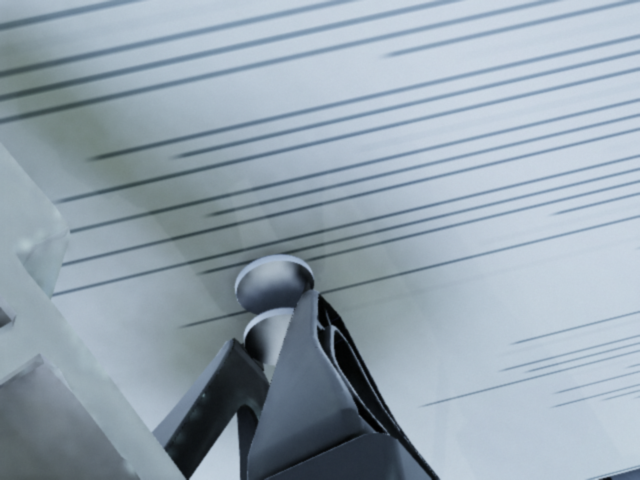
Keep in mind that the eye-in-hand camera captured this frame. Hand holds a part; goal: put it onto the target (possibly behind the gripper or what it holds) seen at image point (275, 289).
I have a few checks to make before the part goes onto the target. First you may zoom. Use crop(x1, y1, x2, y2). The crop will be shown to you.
crop(180, 200, 370, 390)
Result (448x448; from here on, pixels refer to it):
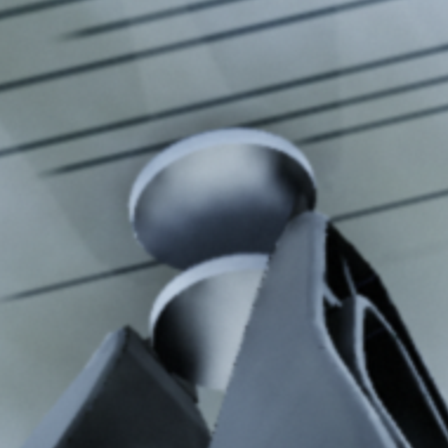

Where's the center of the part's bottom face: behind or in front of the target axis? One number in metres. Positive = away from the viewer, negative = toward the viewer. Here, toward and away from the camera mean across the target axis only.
0.0119

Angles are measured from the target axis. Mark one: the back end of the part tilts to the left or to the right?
left

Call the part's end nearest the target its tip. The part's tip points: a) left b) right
b

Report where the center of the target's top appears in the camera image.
[225, 211]

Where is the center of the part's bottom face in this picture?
[241, 310]

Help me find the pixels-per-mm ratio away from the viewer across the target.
6.5

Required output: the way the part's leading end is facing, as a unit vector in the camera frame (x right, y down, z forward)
[-0.13, -0.66, 0.74]

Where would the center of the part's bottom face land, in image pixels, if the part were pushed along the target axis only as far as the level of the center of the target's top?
[235, 284]

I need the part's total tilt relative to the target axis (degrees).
5°
